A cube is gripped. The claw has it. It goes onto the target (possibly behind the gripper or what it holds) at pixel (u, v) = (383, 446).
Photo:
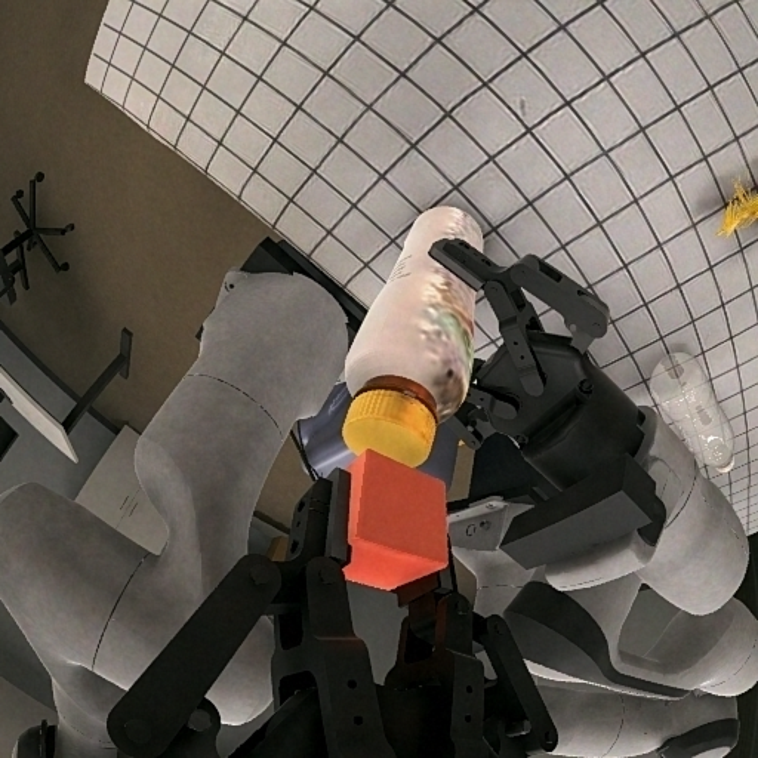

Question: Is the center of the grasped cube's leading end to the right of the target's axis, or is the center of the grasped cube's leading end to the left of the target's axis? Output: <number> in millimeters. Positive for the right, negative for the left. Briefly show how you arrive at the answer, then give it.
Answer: Leading end at [382, 486], target at [383, 446]
Gap along the axis ≈ 19.0 mm
Pushed straight on, it lands at [394, 447]
Its miss has a component of 9.9 px to the right
Scale that way ≈ 2.38 px/mm
Offset = 9.9 / 2.38 = 4.2 mm
So: 4.2

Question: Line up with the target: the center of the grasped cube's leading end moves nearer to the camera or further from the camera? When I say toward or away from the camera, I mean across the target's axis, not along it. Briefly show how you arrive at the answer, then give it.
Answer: Leading end at [382, 486], target at [383, 446]
Gap along the axis ≈ 19.0 mm
Pushed straight on, it lands at [394, 447]
Its miss has a component of 2.5 px nearer to the camera
Scale that way ≈ 1.27 px/mm
Offset = 2.5 / 1.27 = 2.0 mm
So: further

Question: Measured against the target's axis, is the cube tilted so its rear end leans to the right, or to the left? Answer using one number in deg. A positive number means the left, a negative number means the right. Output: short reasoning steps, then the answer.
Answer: Leading end at [382, 486]
30 mm back along its center line: [376, 556]
If it were straight, that would be at [359, 556]
The difference has a component of 15.4 px to the right
At about 2.87 px/mm, that's 15.4 / 2.87 = 5.4 mm
Its rear end leans asin(5.4 / 30) = 10° that way, so its leading end points to the left
So: -10

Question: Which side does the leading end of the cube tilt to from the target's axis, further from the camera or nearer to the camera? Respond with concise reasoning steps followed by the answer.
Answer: If it were straight, the cube would be seen about 64° from end-on
It's seen about 56° from end-on
Its rear end leans 64 - 56 = 8° nearer to the camera, so its leading end points further from the camera
So: further

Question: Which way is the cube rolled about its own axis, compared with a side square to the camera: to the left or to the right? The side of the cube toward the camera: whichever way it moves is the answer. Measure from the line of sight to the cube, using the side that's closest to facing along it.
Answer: right

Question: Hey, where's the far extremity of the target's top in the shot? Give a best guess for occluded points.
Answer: [377, 467]

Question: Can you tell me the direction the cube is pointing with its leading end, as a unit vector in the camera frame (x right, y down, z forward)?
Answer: [0.07, -0.64, 0.77]

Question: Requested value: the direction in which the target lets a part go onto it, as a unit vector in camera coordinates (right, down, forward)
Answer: [0.27, -0.70, 0.67]
